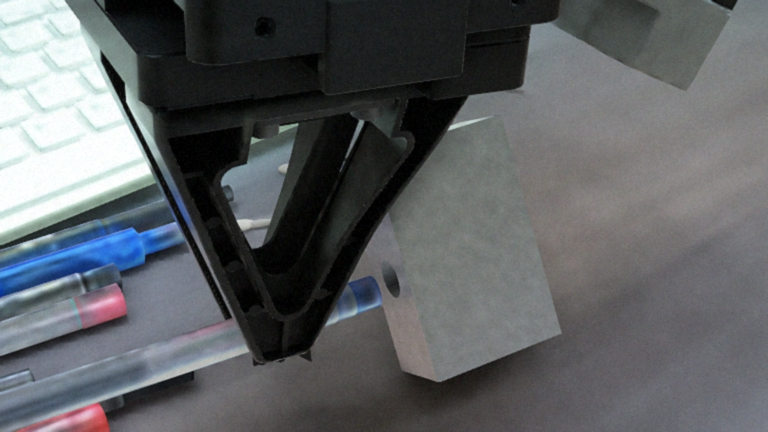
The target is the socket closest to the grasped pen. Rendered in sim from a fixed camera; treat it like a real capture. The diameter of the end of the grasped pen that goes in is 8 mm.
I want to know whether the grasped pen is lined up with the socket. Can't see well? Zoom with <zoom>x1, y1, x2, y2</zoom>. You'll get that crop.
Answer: <zoom>330, 240, 430, 340</zoom>
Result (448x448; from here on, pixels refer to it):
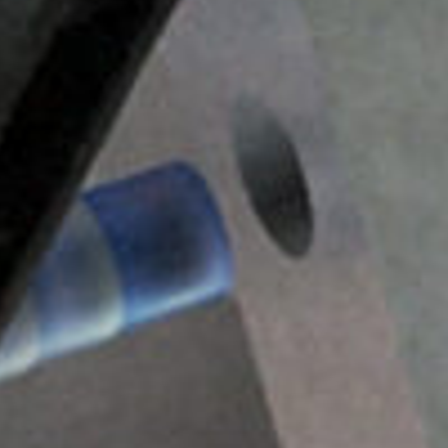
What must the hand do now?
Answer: Move the grasped pen 1.5 mm toward the top of the picture and 3.3 mm toward the viewer. Then push it straight in.
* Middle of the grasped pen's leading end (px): (208, 226)
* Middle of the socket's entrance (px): (271, 174)
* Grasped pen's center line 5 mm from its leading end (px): (122, 254)
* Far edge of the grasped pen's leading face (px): (185, 234)
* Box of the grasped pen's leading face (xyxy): [176, 157, 241, 294]
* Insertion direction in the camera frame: [0.89, -0.30, 0.35]
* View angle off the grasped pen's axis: 70°
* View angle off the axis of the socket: 70°
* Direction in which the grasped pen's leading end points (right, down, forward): [0.89, -0.27, 0.37]
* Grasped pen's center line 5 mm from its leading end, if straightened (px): (122, 257)
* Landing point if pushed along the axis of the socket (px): (260, 207)
